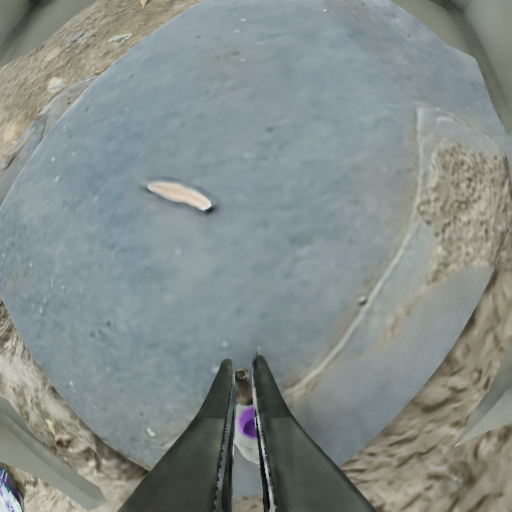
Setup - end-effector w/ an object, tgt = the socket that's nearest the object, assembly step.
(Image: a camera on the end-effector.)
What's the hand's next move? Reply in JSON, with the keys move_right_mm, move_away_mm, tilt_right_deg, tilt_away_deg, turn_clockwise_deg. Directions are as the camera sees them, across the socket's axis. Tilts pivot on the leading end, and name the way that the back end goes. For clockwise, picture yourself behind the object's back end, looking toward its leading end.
{"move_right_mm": 0.1, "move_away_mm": -8.3, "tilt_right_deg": 0, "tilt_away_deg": 0, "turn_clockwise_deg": 0}
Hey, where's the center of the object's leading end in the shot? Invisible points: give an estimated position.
(248, 397)
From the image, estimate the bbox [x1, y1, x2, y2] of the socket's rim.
[239, 407, 272, 437]
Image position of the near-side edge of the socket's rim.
(260, 436)
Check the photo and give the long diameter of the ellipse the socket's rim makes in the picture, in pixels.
33
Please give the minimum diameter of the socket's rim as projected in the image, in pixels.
29
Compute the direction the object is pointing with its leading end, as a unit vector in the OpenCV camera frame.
[0.10, 0.84, 0.53]
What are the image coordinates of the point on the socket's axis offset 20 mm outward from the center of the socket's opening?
(250, 405)
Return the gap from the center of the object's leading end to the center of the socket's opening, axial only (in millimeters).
11.9
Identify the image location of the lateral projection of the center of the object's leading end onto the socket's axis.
(252, 412)
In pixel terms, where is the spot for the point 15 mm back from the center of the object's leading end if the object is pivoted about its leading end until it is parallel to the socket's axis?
(243, 382)
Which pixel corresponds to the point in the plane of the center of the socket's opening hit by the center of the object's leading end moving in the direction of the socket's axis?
(251, 408)
